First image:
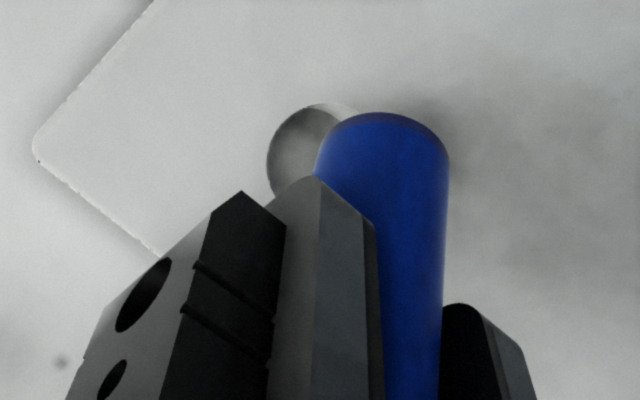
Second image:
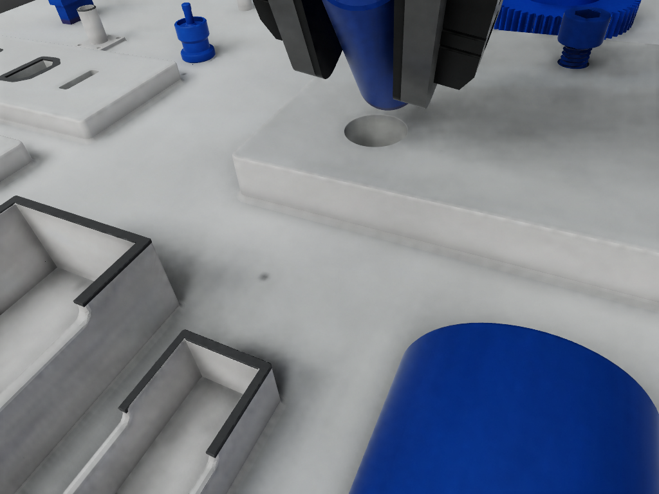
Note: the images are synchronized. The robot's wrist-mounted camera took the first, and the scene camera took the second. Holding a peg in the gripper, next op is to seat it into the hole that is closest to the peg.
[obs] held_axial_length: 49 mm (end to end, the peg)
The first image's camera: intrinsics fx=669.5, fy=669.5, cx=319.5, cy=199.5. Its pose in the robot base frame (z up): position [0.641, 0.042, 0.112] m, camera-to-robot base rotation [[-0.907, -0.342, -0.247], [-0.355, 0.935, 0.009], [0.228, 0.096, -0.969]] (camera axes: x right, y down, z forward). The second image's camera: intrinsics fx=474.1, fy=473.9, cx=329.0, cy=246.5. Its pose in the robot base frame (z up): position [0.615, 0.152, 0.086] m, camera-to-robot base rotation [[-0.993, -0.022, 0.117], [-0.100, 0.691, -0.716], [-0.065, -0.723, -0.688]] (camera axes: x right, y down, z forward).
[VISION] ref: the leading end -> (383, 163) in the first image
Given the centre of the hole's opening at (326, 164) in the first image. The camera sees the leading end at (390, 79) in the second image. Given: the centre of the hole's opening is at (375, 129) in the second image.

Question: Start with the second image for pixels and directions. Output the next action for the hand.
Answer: Swing the peg's tail end 6° right and 44° farther from the camera, pivoting on its leading end. Shift the peg 4 mm left and 2 mm closer to the camera. Then push it straight in.
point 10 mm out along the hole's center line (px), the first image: (345, 167)
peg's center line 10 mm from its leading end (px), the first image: (373, 220)
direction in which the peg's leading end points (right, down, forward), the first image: [0.17, -0.69, 0.71]
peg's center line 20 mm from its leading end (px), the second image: (382, 43)
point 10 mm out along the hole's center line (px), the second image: (376, 94)
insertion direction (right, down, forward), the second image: [0.06, 0.72, 0.69]
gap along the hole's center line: 13 mm
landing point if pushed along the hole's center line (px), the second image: (389, 125)
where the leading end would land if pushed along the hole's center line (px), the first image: (354, 159)
